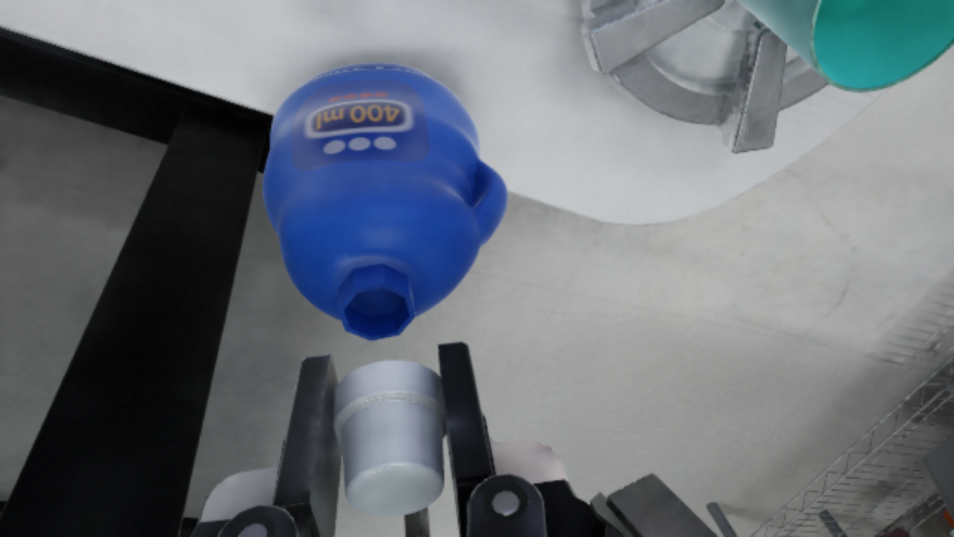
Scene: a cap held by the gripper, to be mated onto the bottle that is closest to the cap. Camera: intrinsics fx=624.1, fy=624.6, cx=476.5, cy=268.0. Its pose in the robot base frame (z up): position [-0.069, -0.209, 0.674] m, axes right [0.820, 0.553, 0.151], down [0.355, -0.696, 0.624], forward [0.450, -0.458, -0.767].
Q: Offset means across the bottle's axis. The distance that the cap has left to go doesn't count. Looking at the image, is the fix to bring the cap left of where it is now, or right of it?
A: The fix is to bring it left.
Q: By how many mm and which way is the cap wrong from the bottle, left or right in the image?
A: 2 mm right
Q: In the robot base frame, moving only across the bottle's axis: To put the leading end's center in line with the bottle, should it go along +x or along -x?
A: -x
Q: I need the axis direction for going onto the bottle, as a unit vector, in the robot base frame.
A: [0.00, 0.00, -1.00]
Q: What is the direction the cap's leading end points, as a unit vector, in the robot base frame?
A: [-0.02, 0.03, -1.00]
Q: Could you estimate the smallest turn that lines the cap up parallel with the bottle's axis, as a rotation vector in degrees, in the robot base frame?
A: [-1, -1, 0]
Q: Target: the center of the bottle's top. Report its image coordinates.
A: (377, 313)
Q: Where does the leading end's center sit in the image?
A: (390, 396)
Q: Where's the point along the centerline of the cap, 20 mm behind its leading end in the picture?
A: (395, 476)
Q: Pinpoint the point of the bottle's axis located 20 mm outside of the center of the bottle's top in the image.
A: (379, 372)
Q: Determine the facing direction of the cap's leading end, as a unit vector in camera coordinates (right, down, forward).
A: [-0.15, -0.65, 0.75]
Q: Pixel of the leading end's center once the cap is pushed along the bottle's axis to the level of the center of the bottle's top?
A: (385, 313)
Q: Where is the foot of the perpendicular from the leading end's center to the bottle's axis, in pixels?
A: (380, 396)
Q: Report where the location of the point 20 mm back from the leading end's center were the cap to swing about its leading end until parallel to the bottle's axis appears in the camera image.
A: (394, 474)
